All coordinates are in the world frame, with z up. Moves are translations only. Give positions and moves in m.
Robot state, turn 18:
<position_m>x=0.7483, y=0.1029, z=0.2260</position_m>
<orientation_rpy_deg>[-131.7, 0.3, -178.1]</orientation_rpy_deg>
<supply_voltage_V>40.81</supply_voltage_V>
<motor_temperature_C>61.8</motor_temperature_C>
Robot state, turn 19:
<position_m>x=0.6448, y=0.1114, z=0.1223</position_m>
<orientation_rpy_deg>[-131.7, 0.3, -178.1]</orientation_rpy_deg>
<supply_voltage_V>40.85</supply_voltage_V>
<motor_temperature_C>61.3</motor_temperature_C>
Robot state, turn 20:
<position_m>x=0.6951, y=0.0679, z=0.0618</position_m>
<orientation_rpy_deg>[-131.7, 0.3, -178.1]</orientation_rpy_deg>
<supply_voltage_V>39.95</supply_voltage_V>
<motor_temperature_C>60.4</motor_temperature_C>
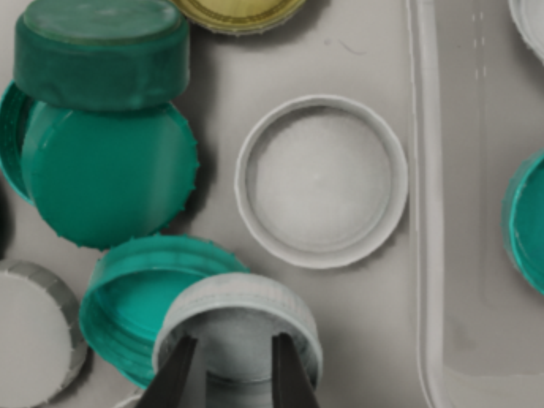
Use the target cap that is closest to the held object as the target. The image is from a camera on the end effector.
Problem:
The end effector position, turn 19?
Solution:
x=0.6448, y=0.1114, z=0.1223
